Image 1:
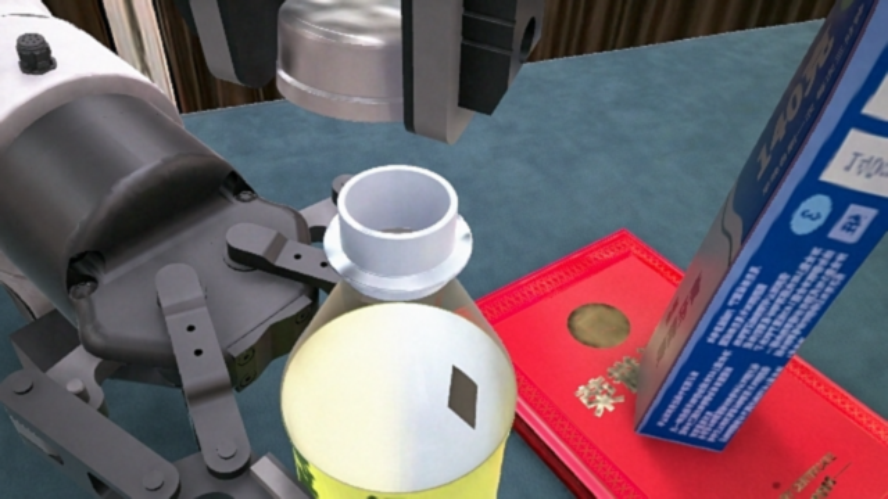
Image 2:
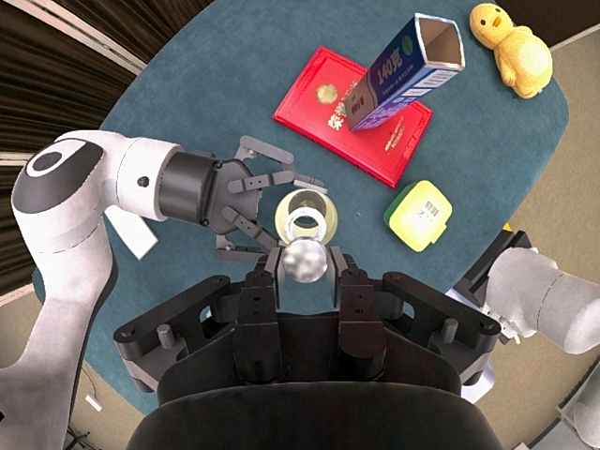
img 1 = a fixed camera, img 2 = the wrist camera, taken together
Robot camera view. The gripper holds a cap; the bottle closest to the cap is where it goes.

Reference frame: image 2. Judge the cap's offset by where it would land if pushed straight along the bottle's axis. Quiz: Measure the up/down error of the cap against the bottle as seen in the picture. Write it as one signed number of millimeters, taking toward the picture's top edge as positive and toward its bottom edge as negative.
-12.7 mm

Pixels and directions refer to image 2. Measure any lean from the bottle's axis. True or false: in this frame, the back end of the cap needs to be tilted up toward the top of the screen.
False
